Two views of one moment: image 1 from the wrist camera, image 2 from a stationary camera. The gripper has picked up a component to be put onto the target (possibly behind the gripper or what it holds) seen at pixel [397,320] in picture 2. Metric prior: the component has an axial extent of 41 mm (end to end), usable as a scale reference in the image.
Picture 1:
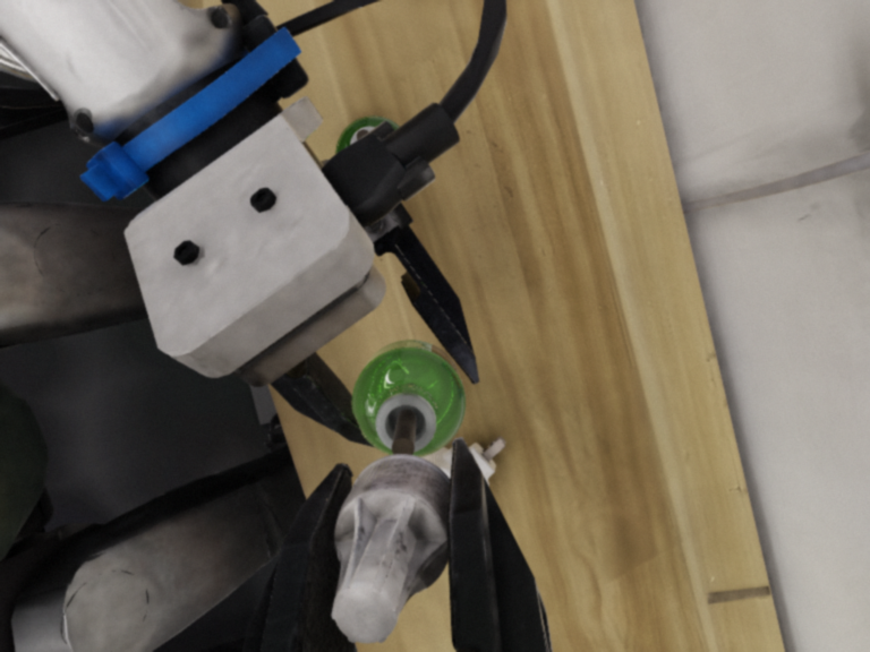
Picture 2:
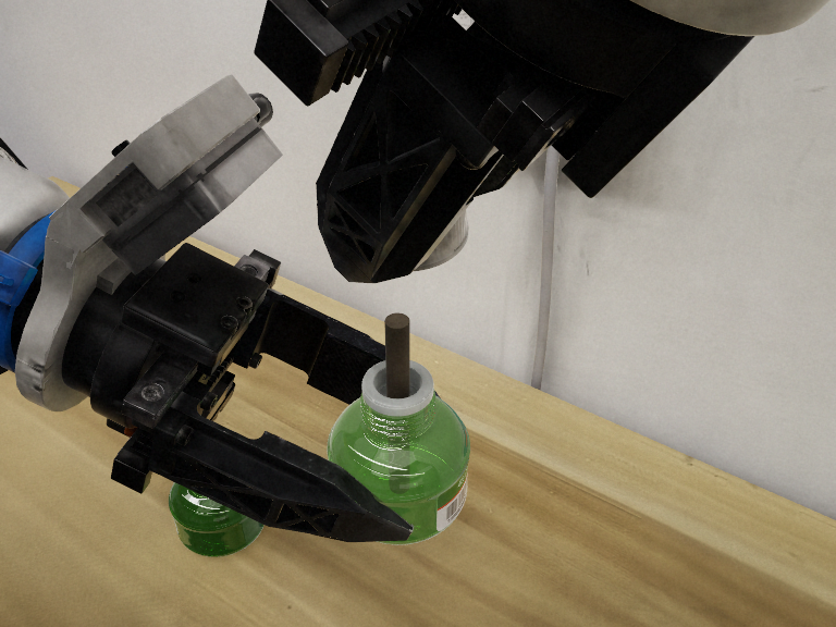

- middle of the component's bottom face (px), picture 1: [404, 506]
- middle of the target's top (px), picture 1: [403, 448]
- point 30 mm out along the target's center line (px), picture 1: [398, 491]
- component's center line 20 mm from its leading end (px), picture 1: [388, 551]
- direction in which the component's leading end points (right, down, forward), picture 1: [0.13, -0.16, 0.98]
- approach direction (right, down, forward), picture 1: [-0.02, -0.13, 0.99]
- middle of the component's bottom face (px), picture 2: [412, 234]
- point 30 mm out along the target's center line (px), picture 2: [396, 226]
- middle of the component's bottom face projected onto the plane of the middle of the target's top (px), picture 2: [411, 325]
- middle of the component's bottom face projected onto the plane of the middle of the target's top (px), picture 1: [408, 462]
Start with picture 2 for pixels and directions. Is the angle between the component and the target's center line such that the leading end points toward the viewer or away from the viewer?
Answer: away
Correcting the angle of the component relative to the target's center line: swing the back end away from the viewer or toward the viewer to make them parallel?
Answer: away
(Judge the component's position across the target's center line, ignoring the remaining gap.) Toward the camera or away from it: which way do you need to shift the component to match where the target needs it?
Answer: Away
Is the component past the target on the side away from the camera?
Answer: No
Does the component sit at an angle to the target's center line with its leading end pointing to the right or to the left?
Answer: right
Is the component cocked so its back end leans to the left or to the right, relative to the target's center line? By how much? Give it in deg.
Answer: 5.4° left
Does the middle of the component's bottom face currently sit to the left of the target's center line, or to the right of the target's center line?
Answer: right
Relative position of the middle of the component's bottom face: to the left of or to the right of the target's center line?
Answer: right
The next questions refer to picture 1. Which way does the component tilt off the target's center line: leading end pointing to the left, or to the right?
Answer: right
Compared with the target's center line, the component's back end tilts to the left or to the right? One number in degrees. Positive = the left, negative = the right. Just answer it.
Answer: 8.2
